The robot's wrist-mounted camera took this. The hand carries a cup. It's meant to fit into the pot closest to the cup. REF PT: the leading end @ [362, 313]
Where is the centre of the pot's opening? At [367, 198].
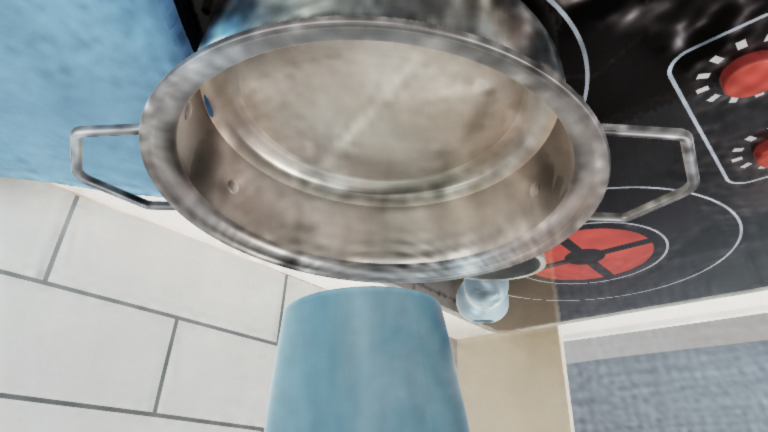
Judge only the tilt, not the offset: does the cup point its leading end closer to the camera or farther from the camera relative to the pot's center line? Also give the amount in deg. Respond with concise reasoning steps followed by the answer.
If it were straight, the cup would be seen about 72° from end-on
It's seen about 73° from end-on
Its back end leans 73 - 72 = 1° farther from the camera, so its leading end points closer to the camera
So: 1° closer

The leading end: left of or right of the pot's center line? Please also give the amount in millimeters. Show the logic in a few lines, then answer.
Leading end at [362, 313], pot at [367, 198]
Gap along the axis ≈ 26.7 mm
Pushed straight in, it lands at [371, 200]
Its miss has a component of 4.0 px right
Scale that way ≈ 4.38 px/mm
Offset = 4.0 / 4.38 = 0.9 mm
So: 0.9 mm right

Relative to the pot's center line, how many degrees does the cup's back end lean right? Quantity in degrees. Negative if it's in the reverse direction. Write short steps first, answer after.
Leading end at [362, 313]
20 mm back along its center line: [366, 419]
If it were straight, that would be at [354, 419]
The difference has a component of 11.7 px right
At about 5.47 px/mm, that's 11.7 / 5.47 = 2.1 mm
Its back end leans asin(2.1 / 20) = 6° that way, so its leading end points left
So: 6

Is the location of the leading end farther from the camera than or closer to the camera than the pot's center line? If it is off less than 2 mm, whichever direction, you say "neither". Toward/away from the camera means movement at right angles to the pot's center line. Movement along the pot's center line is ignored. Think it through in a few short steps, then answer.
Leading end at [362, 313], pot at [367, 198]
Gap along the axis ≈ 26.7 mm
Pushed straight in, it lands at [371, 200]
Its miss has a component of 1.4 px farther from the camera
Scale that way ≈ 2.25 px/mm
Offset = 1.4 / 2.25 = 0.6 mm
So: neither

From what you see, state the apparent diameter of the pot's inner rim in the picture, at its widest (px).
438

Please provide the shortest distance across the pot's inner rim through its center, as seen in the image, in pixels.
243

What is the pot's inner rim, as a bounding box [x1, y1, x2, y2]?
[148, 32, 586, 275]

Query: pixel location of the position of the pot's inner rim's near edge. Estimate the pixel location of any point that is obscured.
[379, 31]

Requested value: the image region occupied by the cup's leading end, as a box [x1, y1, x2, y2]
[282, 285, 441, 334]

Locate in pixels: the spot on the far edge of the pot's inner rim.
[362, 275]

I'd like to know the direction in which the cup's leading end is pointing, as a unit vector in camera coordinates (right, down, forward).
[-0.06, -0.88, 0.48]

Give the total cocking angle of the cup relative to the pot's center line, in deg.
6
